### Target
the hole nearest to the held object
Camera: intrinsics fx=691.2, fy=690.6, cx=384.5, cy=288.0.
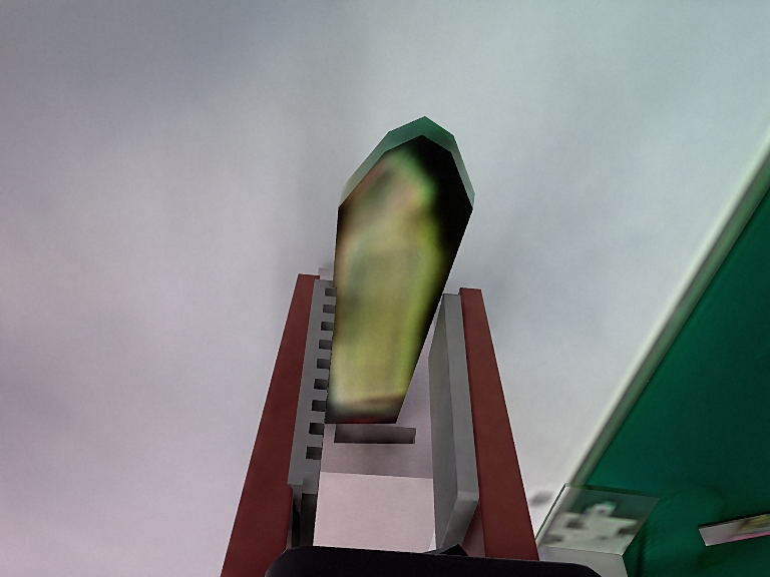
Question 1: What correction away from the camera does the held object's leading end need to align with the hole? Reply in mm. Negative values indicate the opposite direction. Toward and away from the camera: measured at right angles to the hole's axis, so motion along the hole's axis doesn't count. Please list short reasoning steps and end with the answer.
Leading end at (360, 417), hole at (375, 435)
Gap along the axis ≈ 1.4 mm
Pushed straight in, it lands at (360, 421)
Its miss has a component of 11.4 px farther from the camera
Scale that way ≈ 3.22 px/mm
Offset = 11.4 / 3.22 = 3.5 mm
Answer: -3.5
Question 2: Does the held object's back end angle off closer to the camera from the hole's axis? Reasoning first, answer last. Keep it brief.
Leading end at (360, 417)
50 mm back along its center line: (380, 312)
If it were straight, that would be at (383, 256)
The difference has a component of 47.0 px closer to the camera
At about 3.25 px/mm, that's 47.0 / 3.25 = 14.5 mm
Its back end leans asin(14.5 / 50) = 17° that way, so its leading end points farther from the camera
Answer: Yes
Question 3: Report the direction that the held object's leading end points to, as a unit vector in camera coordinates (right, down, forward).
[-0.10, 0.55, 0.83]
